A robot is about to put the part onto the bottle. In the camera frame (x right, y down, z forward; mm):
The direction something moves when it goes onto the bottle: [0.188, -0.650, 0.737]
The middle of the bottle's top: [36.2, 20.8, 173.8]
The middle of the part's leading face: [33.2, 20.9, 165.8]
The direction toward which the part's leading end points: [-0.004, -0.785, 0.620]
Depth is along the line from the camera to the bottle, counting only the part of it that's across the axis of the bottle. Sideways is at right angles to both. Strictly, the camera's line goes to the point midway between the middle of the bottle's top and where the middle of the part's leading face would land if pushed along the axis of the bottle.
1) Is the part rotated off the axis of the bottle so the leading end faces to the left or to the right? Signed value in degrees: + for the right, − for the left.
-10

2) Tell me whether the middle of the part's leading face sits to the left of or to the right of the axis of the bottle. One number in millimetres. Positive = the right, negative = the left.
-1.3

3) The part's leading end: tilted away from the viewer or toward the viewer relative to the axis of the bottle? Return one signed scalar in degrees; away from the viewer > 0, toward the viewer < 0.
-11

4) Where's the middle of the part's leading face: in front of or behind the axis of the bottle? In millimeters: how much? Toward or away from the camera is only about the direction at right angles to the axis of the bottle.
in front, 5.4 mm
